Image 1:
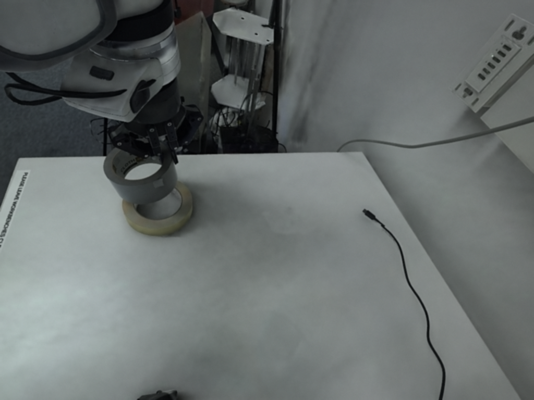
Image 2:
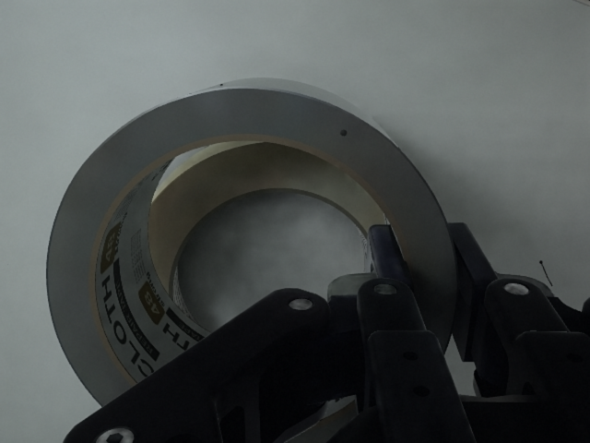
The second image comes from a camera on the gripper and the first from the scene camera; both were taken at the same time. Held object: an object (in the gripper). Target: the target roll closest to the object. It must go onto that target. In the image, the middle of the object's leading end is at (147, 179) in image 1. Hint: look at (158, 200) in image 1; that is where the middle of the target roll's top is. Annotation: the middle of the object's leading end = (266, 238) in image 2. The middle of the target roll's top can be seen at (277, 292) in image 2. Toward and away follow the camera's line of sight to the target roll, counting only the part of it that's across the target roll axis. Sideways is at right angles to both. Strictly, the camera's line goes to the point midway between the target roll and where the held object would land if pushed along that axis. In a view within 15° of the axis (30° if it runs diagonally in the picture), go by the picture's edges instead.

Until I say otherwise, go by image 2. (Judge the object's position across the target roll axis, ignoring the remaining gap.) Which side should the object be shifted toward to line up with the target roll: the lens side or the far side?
the far side
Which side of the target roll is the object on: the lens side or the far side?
the lens side
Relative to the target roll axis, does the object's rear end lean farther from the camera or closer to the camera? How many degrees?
Closer, 3°
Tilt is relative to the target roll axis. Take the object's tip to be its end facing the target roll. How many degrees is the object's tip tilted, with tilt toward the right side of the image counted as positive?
8°
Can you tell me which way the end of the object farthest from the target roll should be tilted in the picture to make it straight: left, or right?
Right
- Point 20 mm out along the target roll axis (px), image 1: (157, 193)
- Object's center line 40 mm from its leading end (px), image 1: (140, 164)
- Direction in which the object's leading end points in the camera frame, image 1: [-0.08, 0.56, 0.83]
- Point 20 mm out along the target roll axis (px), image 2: (282, 315)
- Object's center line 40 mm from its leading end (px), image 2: (253, 284)
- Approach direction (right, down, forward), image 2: [-0.12, -0.29, 0.95]
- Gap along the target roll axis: 26.2 mm
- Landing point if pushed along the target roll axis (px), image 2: (261, 216)
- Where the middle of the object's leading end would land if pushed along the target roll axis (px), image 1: (149, 189)
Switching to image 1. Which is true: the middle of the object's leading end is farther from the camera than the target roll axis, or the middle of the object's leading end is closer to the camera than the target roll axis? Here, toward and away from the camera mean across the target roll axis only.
Farther
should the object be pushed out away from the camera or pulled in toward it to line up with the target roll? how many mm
pulled in toward the camera, 28.8 mm
